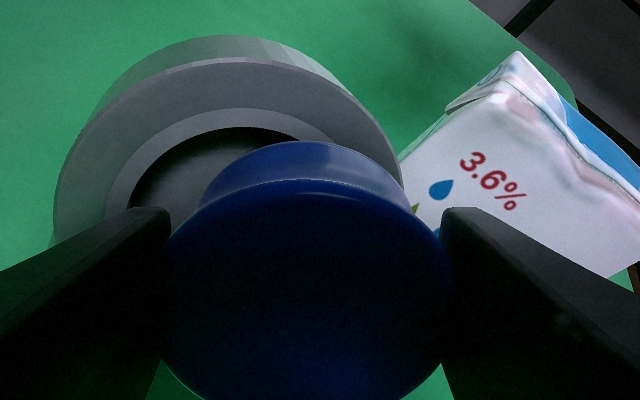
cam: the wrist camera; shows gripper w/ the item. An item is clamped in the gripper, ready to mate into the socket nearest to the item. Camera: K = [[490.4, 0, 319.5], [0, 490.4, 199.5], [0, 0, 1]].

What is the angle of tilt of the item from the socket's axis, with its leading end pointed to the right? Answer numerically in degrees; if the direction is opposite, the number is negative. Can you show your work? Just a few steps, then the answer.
Leading end at (304, 242)
20 mm back along its center line: (304, 313)
If it were straight, that would be at (328, 310)
The difference has a component of 24.4 px to the left
At about 6.34 px/mm, that's 24.4 / 6.34 = 3.8 mm
Its tail end leans asin(3.8 / 20) = 11° that way, so its leading end points to the right
So: 11

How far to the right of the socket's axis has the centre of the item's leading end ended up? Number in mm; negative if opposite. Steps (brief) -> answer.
Leading end at (304, 242), socket at (242, 233)
Gap along the axis ≈ 7.2 mm
Pushed straight in, it lands at (298, 223)
Its miss has a component of 55.7 px to the right
Scale that way ≈ 4.93 px/mm
Offset = 55.7 / 4.93 = 11.3 mm
So: 11.3

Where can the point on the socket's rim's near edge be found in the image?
(213, 130)

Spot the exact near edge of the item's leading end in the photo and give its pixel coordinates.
(282, 140)

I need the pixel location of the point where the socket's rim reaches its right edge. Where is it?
(349, 205)

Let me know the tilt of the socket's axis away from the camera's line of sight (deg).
32

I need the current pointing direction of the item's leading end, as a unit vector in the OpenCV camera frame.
[-0.02, -0.49, 0.87]
